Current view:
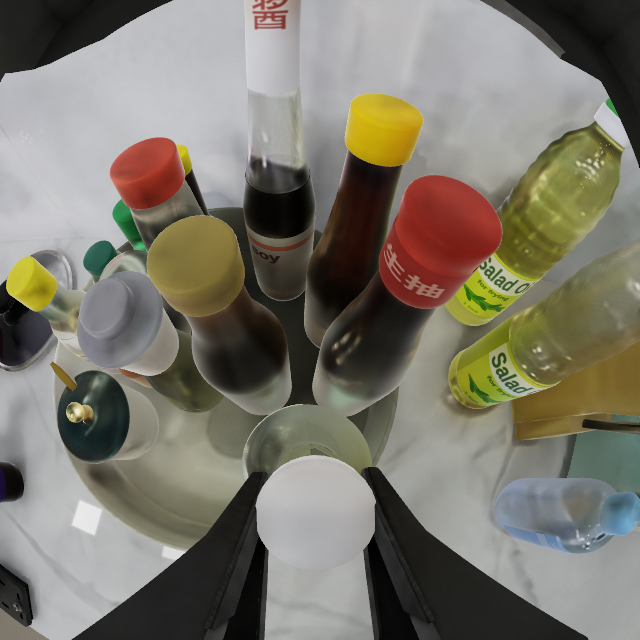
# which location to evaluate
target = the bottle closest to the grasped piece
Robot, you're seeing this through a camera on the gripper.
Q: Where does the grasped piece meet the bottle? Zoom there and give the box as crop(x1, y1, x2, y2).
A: crop(190, 390, 380, 580)
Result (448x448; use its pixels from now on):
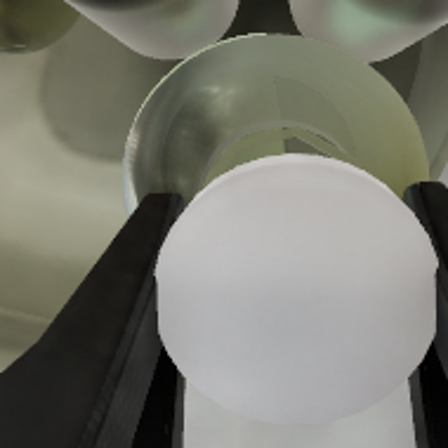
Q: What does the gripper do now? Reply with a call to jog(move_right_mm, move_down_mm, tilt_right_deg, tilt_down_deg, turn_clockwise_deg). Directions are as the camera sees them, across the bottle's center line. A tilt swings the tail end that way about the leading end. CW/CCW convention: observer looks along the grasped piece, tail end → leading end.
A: jog(-0.7, -6.1, 2, -4, 0)
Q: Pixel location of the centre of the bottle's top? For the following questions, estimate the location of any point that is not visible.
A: [285, 213]
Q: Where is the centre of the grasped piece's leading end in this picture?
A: [296, 276]
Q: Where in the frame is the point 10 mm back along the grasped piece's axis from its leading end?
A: [298, 300]
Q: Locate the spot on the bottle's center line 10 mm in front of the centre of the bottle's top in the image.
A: [288, 222]
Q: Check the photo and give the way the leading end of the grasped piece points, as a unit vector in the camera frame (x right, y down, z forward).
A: [-0.03, 0.32, 0.95]
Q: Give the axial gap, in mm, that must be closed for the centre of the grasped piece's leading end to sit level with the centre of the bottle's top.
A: Hard to tell from nearly end-on: about 8 to 20 mm. A look from the side would settle it.
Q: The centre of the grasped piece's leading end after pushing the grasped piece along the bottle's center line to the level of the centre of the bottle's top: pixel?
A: [290, 254]
